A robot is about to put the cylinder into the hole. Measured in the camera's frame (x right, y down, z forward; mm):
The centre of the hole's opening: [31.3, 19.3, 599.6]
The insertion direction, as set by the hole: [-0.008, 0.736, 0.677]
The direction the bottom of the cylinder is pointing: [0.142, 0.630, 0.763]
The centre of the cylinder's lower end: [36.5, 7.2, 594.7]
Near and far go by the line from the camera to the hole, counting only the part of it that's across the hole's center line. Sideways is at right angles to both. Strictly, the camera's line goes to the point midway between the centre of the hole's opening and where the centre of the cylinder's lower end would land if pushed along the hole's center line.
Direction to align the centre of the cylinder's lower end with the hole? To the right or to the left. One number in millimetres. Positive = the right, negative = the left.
-4.7
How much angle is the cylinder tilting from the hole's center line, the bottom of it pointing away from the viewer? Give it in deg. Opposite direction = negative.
8.6
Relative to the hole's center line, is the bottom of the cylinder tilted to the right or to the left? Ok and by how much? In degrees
Right, 8.0°
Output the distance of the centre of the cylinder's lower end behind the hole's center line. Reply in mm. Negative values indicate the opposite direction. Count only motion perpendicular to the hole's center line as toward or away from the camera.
5.0
